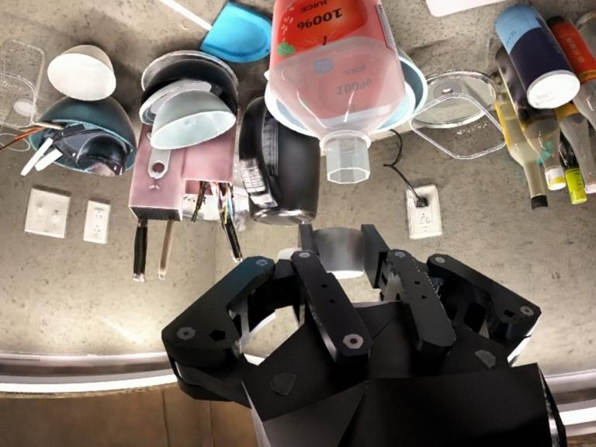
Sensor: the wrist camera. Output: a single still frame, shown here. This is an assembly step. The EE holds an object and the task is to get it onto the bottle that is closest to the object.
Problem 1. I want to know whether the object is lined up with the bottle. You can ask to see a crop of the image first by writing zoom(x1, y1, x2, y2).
zoom(270, 120, 440, 290)
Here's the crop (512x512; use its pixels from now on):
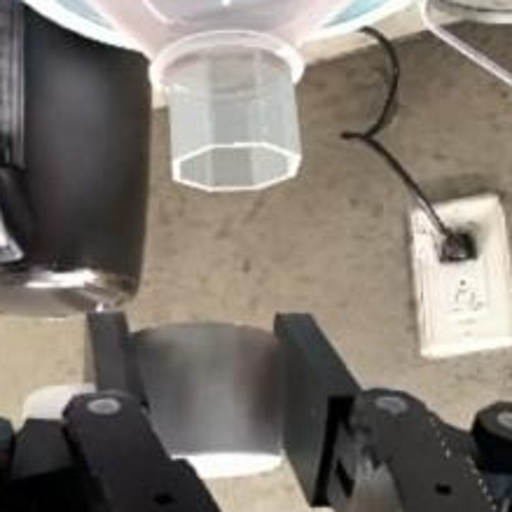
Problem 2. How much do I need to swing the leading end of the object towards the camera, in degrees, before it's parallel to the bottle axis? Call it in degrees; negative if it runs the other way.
5
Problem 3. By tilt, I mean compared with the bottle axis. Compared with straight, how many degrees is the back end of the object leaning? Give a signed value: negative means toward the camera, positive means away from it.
-5°
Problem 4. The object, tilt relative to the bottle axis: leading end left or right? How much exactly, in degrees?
1 degree left
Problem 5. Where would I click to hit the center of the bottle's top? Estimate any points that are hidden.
(235, 168)
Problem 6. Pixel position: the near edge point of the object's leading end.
(191, 320)
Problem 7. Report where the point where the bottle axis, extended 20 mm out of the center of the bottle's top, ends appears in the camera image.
(241, 265)
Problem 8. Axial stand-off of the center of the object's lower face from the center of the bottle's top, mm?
35 mm
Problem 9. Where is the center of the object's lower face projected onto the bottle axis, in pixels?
(244, 341)
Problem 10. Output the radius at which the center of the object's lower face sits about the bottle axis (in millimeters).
10
